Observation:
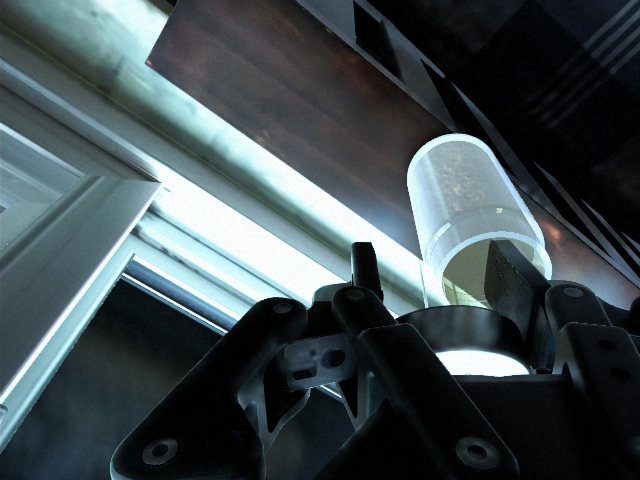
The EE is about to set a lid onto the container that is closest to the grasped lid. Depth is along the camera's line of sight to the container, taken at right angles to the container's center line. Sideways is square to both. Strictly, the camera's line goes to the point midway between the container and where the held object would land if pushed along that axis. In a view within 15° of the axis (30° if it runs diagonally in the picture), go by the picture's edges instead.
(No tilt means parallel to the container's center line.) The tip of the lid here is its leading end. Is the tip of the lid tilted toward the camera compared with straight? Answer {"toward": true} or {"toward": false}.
{"toward": true}

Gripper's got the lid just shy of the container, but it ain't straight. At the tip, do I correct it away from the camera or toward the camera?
Away

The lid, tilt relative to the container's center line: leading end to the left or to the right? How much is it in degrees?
4° right

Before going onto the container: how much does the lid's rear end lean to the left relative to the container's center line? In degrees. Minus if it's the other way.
4

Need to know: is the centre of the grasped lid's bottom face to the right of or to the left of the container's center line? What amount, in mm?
20.6 mm left

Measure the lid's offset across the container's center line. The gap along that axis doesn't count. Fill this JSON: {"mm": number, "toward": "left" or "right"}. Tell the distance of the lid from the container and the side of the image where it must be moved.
{"mm": 20.6, "toward": "right"}

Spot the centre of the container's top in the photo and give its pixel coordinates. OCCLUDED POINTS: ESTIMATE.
(492, 279)

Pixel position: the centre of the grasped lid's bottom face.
(443, 344)

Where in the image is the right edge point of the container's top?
(552, 263)

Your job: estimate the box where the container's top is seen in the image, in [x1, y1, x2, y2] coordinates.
[435, 232, 551, 321]

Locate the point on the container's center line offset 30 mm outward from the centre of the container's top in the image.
(518, 342)

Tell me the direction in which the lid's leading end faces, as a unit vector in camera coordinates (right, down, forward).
[0.02, -0.75, 0.66]

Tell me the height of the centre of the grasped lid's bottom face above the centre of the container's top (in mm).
26.7

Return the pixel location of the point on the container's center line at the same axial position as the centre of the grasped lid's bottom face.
(515, 334)

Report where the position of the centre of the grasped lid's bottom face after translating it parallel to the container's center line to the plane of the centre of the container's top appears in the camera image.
(431, 290)
